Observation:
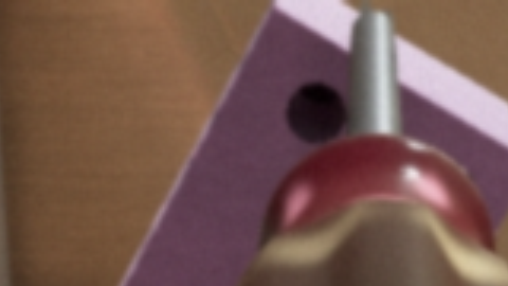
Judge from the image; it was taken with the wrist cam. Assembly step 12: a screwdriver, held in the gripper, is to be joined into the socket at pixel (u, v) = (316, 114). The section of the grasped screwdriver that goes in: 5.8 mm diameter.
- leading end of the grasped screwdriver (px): x=372, y=19
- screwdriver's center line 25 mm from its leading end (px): x=373, y=57
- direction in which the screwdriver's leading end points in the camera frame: [-0.01, -0.47, 0.88]
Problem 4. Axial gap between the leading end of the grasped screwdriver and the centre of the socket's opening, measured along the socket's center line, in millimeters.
Unclear when looking along the axis: roughly 8 to 36 mm. A look from the side would settle it.
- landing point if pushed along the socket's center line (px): x=372, y=7
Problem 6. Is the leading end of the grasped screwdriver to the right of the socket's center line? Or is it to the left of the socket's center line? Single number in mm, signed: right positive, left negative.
8.3
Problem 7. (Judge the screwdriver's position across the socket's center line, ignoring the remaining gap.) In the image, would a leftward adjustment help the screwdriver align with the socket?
Yes
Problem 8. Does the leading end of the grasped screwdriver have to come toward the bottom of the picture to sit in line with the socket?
yes
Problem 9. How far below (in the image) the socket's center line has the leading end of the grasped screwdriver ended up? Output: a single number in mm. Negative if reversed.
-15.2
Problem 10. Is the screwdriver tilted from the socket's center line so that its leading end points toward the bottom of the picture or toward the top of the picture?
up
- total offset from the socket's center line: 17.3 mm
